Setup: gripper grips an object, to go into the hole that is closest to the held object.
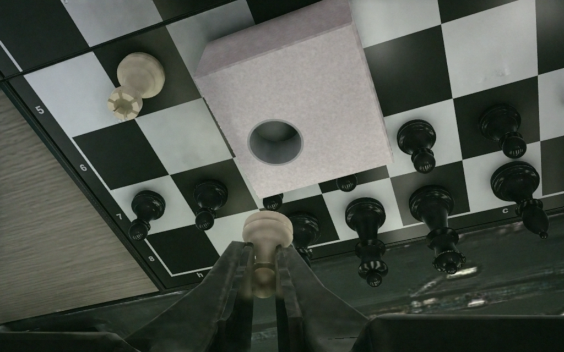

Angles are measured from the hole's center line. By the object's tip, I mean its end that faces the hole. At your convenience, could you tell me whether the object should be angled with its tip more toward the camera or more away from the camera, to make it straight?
Away
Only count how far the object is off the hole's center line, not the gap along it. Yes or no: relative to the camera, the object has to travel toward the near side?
Yes
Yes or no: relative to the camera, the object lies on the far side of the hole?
Yes
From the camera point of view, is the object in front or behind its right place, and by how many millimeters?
Behind, 9.9 mm
